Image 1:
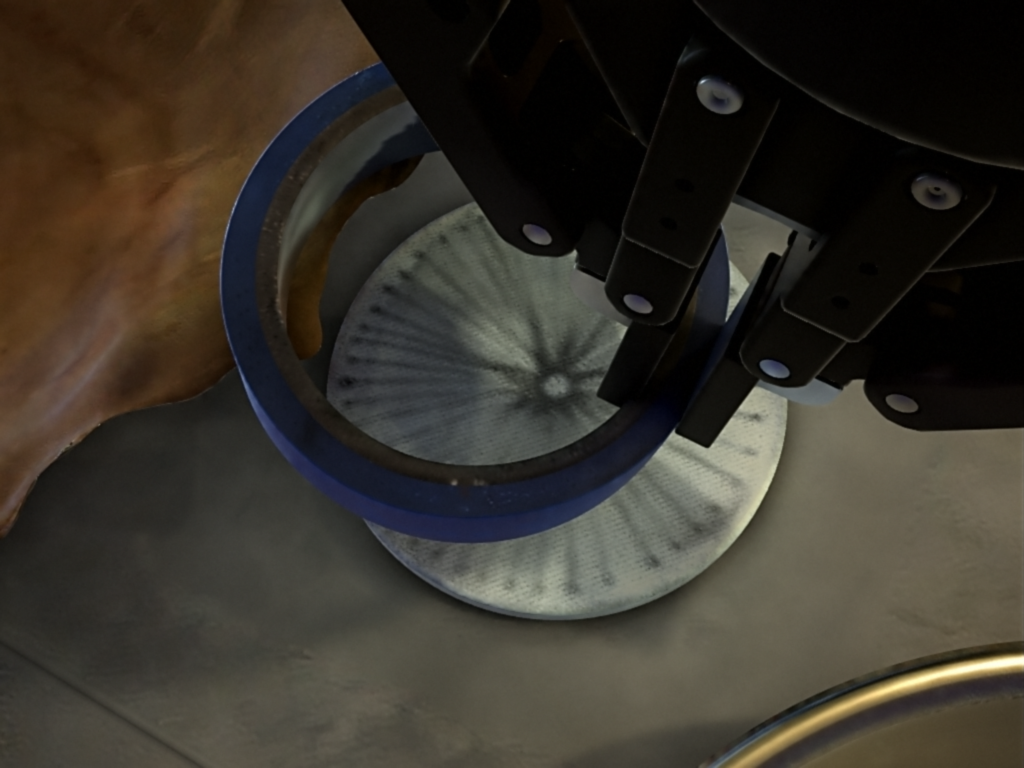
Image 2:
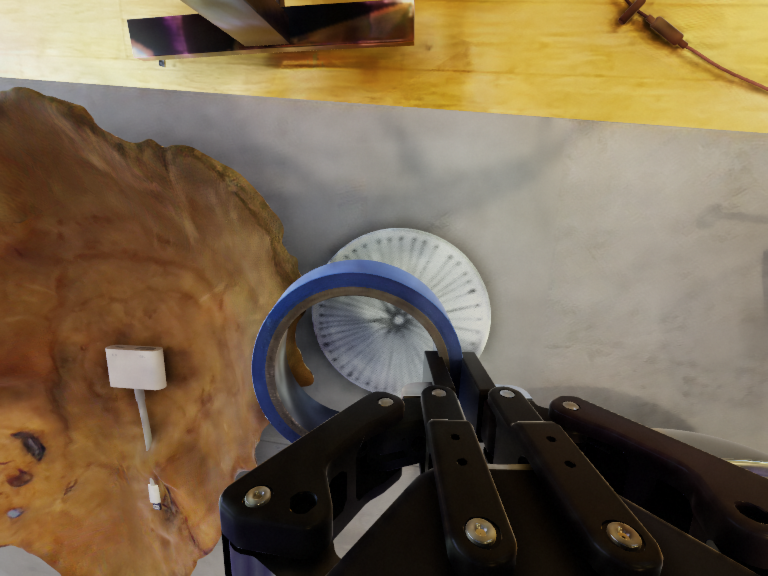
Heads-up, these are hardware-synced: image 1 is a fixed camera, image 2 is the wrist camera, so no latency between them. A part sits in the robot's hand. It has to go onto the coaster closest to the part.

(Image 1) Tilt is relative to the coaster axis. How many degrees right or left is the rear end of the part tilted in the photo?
6° right.
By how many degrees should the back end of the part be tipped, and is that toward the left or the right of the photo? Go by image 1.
6°, toward the left.
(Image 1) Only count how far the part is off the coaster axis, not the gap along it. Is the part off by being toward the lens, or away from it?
Away from the lens, 3.4 mm.
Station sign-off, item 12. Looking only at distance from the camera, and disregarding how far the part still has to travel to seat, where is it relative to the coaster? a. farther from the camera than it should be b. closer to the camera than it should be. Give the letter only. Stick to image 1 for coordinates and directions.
a
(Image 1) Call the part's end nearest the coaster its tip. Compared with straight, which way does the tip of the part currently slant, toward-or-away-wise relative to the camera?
Away from the camera
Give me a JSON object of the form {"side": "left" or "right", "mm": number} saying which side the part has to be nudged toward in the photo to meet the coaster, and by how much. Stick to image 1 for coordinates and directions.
{"side": "right", "mm": 16.8}
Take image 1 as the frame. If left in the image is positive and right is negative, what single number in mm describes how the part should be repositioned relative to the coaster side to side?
-16.8 mm
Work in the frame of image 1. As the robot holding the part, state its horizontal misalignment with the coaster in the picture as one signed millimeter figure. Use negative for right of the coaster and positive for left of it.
+16.8 mm
